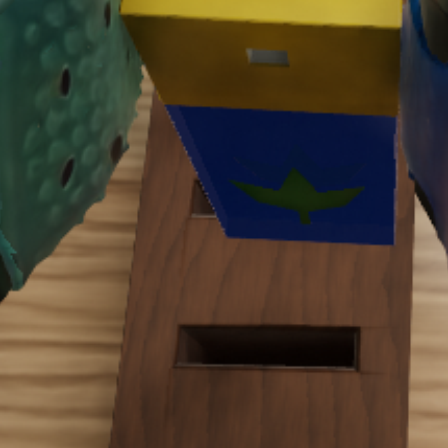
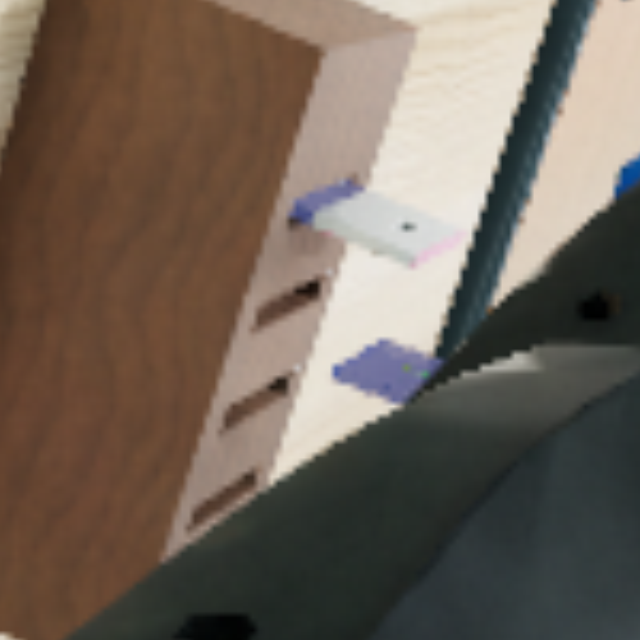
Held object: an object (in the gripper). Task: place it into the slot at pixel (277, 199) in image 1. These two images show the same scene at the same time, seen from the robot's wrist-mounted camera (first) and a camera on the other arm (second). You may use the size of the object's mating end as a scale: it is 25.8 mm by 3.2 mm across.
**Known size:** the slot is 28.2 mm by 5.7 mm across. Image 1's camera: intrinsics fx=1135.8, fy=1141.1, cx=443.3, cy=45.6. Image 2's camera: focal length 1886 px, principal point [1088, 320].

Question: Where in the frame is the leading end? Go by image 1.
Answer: [311, 232]

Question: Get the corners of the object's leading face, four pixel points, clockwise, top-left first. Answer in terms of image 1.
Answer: [228, 217], [396, 226], [395, 246], [225, 238]

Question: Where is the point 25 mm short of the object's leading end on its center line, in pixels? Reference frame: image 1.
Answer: [300, 179]

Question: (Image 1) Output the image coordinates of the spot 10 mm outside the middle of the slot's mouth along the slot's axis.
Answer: [271, 183]

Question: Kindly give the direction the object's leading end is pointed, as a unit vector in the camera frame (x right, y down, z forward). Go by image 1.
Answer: [-0.04, 0.42, 0.90]

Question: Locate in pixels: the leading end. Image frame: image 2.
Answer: [356, 357]

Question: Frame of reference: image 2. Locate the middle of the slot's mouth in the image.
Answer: [289, 303]

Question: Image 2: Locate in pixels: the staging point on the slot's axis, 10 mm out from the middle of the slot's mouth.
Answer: [333, 322]

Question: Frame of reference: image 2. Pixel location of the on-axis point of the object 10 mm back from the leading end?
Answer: [400, 373]

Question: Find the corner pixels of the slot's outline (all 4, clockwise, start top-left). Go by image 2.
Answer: [260, 306], [324, 275], [316, 301], [251, 334]

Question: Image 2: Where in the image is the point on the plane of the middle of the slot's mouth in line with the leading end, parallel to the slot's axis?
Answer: [293, 331]

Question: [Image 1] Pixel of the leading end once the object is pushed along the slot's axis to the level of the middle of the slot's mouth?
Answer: [317, 252]

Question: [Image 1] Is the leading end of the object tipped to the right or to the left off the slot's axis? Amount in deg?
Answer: 1° left

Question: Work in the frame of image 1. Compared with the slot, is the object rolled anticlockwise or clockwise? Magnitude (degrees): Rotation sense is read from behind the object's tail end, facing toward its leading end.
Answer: 1° clockwise

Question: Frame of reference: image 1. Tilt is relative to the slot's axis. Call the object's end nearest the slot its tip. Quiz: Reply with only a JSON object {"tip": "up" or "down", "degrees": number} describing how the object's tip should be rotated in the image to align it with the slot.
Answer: {"tip": "up", "degrees": 3}

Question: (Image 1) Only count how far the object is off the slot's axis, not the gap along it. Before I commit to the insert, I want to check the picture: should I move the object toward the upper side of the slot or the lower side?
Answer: Move it toward the upper side in the picture.

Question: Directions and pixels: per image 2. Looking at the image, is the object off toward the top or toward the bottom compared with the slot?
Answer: It's off toward the bottom of the image.
